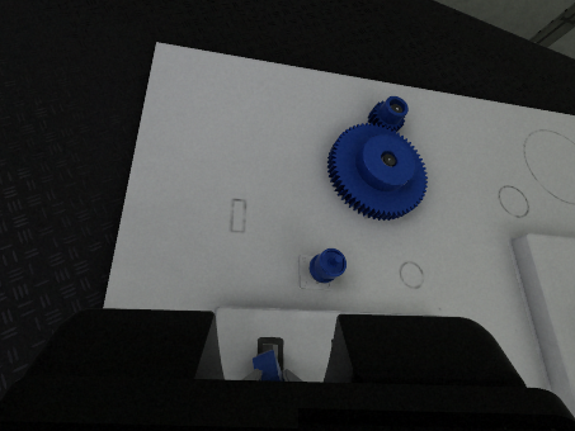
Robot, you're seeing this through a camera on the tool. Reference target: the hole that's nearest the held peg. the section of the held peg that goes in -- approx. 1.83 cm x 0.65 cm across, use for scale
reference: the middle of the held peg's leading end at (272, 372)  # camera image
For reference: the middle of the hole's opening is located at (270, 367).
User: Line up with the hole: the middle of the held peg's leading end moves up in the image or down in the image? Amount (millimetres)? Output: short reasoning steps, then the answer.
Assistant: Leading end at (272, 372), hole at (270, 367)
Gap along the axis ≈ 3.3 mm
Pushed straight in, it lands at (270, 372)
Its miss has a component of 5.6 px down in the image
Scale that way ≈ 2.53 px/mm
Offset = 5.6 / 2.53 = 2.2 mm
Final answer: 2.2 mm up
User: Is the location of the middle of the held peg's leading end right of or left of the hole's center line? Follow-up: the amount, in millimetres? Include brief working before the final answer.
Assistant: Leading end at (272, 372), hole at (270, 367)
Gap along the axis ≈ 3.3 mm
Pushed straight in, it lands at (270, 372)
Its miss has a component of 0.1 px right
Scale that way ≈ 2.21 px/mm
Offset = 0.1 / 2.21 = 0.0 mm
Final answer: 0.0 mm
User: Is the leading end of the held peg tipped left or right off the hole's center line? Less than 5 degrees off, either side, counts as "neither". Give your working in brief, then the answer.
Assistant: Leading end at (272, 372)
10 mm back along its center line: (271, 379)
If it were straight, that would be at (277, 373)
The difference has a component of 5.2 px left
At about 2.38 px/mm, that's 5.2 / 2.38 = 2.2 mm
Its tail end leans asin(2.2 / 10) = 13° that way, so its leading end points right
Final answer: Right
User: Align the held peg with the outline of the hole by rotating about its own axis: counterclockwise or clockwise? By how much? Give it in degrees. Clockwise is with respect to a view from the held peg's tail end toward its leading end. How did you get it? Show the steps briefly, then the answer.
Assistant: Across its leading end, its midline runs from (265, 375) to (279, 370)
Matched to the hole, that would run from (264, 372) to (279, 373)
So it's rolled about 23° counterclockwise
Final answer: 23 degrees clockwise
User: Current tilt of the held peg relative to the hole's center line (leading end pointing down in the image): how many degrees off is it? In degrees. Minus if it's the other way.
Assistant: -14
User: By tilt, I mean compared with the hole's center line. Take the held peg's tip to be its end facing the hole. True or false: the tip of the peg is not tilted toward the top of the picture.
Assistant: False
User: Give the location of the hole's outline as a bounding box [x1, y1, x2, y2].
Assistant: [261, 343, 278, 392]
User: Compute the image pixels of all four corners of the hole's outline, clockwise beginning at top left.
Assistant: (262, 343), (278, 343), (278, 392), (261, 392)
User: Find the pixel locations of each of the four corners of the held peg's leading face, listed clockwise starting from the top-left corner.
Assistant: (257, 354), (271, 348), (286, 391), (272, 397)
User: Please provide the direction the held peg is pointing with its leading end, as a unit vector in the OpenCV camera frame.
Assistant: [-0.01, 0.22, 0.98]
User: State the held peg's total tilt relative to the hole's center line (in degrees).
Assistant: 19
